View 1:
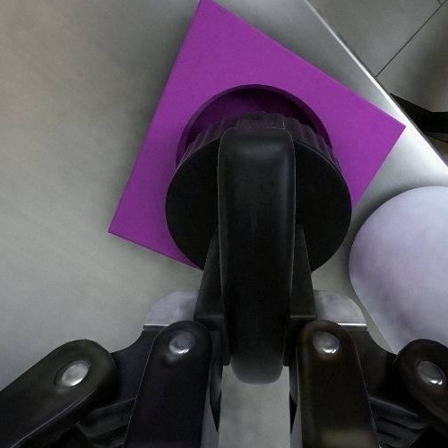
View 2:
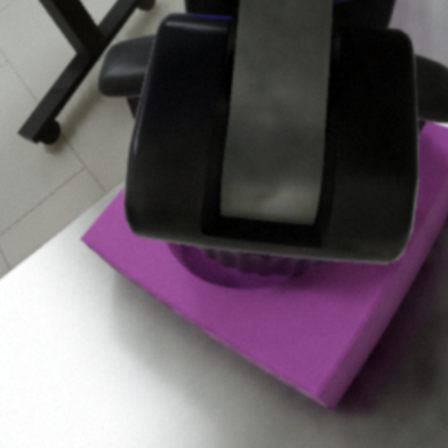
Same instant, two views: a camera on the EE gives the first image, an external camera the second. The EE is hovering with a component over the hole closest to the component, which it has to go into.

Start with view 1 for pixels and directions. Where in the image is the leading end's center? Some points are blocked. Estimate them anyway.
(260, 194)
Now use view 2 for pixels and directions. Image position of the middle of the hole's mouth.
(254, 193)
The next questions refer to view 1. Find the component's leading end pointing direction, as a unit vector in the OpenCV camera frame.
[-0.01, -0.60, 0.80]
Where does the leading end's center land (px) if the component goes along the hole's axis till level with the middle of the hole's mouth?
(259, 188)
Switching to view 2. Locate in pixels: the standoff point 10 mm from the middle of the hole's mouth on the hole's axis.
(246, 179)
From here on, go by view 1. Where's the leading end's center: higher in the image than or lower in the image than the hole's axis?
lower
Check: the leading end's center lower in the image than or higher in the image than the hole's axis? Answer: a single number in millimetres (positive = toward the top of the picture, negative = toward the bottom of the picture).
-8.2
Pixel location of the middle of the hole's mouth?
(256, 170)
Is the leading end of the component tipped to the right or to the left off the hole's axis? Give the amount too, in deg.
4° right
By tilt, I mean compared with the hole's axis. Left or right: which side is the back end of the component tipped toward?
Left
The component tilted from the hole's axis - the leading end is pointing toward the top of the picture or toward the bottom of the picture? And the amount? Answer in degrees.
16° up
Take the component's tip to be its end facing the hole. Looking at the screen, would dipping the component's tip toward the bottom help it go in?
Yes
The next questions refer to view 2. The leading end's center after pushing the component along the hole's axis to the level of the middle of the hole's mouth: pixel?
(278, 190)
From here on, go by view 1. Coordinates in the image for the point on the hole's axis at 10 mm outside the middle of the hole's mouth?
(257, 175)
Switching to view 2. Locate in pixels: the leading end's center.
(271, 175)
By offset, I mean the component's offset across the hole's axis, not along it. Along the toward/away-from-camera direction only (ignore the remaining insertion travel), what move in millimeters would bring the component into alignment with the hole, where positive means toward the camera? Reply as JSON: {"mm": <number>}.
{"mm": -3.2}
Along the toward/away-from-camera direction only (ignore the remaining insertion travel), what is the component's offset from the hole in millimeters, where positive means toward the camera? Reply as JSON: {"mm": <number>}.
{"mm": 3.2}
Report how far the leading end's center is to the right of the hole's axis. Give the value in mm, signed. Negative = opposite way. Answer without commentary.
7.5
